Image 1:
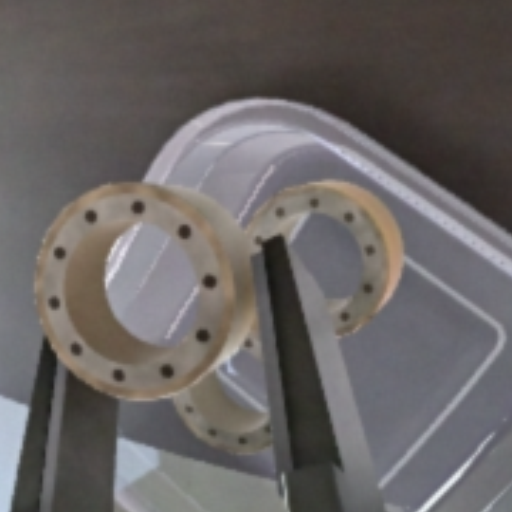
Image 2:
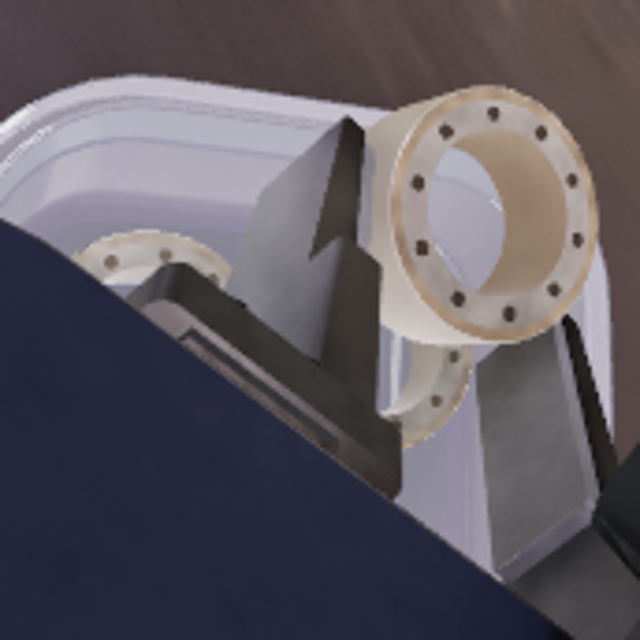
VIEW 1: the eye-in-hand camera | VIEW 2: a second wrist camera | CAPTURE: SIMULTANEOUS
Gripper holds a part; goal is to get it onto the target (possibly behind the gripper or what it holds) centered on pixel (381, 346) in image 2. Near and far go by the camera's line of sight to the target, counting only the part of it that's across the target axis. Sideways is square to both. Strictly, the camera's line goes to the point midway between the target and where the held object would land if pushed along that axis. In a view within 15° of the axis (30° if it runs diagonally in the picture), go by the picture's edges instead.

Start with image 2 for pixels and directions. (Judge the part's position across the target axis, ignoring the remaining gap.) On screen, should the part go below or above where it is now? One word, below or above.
below
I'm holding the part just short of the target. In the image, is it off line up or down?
up
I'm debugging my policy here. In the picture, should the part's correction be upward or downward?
Downward
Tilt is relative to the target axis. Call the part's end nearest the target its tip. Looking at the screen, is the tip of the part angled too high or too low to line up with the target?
Too high
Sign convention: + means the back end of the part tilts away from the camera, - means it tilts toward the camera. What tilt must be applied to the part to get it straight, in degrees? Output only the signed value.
-7
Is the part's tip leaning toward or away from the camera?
It's leaning toward the camera.
